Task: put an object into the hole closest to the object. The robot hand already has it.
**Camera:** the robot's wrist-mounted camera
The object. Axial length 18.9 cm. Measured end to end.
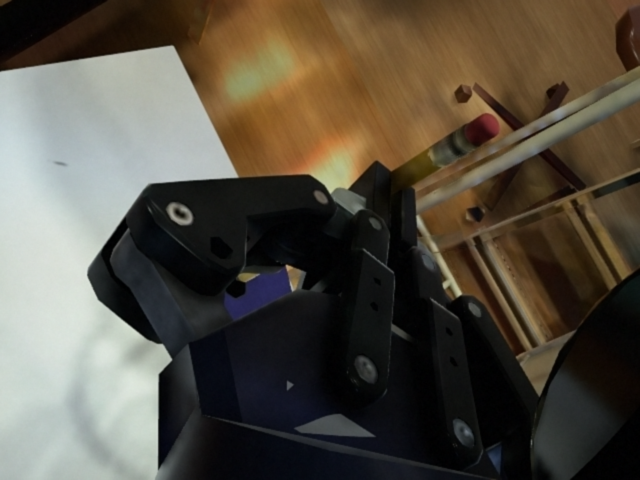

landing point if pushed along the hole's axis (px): (229, 285)
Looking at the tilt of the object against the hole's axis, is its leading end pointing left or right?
left
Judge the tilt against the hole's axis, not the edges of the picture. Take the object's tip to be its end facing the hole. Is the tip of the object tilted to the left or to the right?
The tip is tilted to the left.
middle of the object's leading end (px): (236, 279)
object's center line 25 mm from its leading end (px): (254, 268)
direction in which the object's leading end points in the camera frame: [-0.50, 0.29, 0.82]
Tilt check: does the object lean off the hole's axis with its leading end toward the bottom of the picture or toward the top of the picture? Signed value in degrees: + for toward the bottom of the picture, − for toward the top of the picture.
-1.4
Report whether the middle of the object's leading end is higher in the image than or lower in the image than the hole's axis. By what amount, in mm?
higher, 0.6 mm
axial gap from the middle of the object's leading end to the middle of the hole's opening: 12.1 mm
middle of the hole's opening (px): (235, 286)
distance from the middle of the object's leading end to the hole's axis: 4.0 mm
